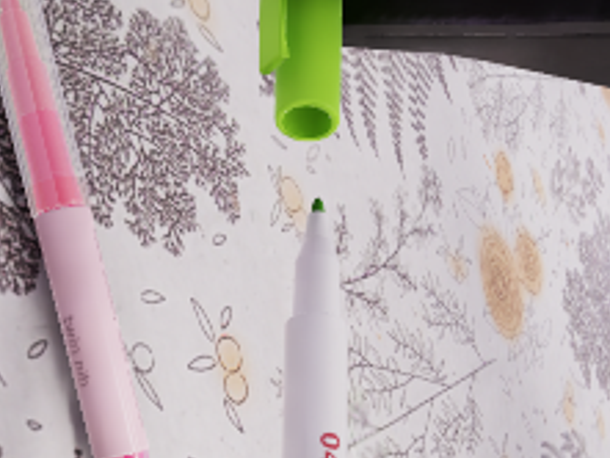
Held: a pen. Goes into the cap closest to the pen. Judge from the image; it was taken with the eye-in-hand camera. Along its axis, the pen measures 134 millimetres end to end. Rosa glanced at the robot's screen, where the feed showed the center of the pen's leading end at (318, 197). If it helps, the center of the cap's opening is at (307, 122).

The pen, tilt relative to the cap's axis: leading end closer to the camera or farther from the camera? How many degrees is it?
0.5° closer
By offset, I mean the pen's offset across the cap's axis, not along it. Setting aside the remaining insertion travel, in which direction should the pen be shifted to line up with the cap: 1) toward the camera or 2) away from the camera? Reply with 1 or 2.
1
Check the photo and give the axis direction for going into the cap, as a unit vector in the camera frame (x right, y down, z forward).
[0.03, -0.96, 0.29]
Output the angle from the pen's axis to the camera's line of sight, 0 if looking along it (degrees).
58.1
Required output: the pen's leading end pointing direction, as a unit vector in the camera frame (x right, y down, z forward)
[0.03, -0.96, 0.28]
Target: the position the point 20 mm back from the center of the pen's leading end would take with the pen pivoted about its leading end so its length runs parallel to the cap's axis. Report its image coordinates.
(316, 304)
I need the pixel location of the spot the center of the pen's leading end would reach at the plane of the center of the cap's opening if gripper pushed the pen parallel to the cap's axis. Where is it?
(319, 135)
